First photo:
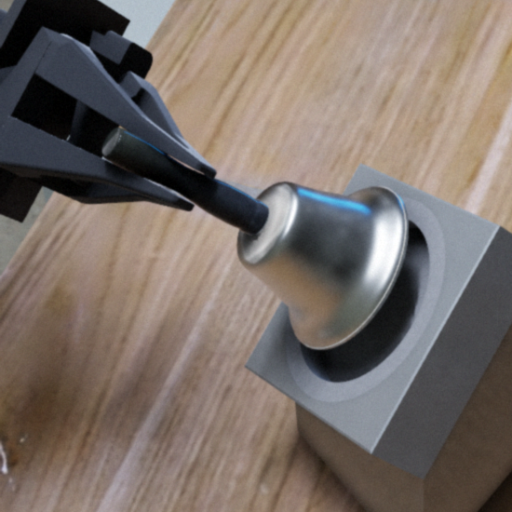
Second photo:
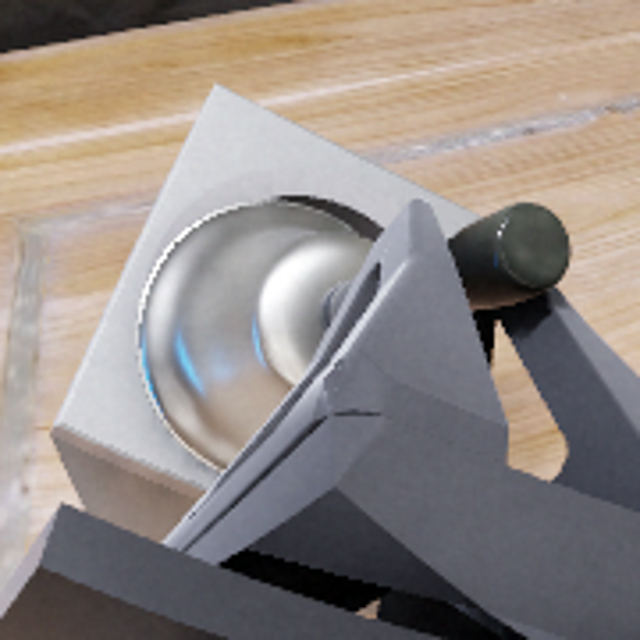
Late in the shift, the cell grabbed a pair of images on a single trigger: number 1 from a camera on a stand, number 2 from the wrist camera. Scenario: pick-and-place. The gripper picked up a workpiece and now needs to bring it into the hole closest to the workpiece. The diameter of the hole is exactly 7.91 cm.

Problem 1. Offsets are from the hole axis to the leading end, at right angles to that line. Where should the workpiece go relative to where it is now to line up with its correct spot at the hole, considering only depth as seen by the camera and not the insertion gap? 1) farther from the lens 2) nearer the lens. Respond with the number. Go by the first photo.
2
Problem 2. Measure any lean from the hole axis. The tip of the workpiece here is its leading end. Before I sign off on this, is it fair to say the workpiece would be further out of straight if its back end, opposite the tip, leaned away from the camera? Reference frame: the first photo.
Yes
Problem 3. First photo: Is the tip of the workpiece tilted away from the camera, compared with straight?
No
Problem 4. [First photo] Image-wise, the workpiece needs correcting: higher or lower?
Lower
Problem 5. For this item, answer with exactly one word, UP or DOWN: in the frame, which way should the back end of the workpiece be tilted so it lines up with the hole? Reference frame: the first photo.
UP
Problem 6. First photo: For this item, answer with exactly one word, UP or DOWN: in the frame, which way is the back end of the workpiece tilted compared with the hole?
DOWN
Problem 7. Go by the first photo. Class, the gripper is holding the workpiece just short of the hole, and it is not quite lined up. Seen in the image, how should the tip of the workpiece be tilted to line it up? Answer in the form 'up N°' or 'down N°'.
down 1.6°
